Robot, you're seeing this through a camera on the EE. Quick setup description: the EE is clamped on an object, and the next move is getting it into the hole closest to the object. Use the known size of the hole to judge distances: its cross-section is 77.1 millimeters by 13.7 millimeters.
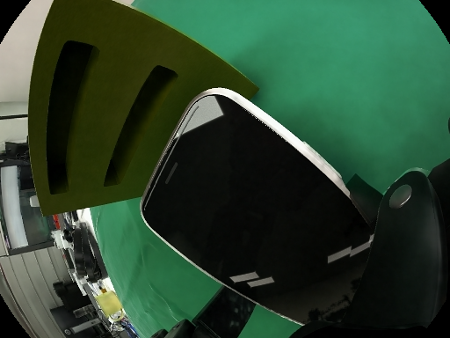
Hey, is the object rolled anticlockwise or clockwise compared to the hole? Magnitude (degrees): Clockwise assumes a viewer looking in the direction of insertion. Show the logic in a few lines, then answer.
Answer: Across its leading end, its midline runs from x=143, y=201 to x=200, y=93
Matched to the hole, that would run from x=144, y=201 to x=198, y=92
So it's rolled about 2° clockwise
Final answer: Clockwise, 2 degrees
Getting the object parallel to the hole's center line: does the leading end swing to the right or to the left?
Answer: Right
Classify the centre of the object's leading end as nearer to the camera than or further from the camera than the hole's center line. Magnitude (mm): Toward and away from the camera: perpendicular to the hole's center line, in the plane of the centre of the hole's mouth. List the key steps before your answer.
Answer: Leading end at x=164, y=156, hole at x=130, y=139
Gap along the axis ≈ 20.1 mm
Pushed straight in, it lands at x=147, y=125
Its miss has a component of 4.8 px nearer to the camera
Scale that way ≈ 1.36 px/mm
Offset = 4.8 / 1.36 = 3.5 mm
Final answer: Nearer, 3.5 mm
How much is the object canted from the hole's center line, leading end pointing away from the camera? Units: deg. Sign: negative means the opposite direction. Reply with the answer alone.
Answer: -7
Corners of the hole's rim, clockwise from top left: x=155, y=63, x=181, y=73, x=121, y=184, x=102, y=187
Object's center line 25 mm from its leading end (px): x=210, y=195
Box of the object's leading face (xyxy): [138, 92, 203, 204]
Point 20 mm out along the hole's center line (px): x=144, y=172
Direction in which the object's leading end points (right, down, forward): [-0.78, -0.62, 0.06]
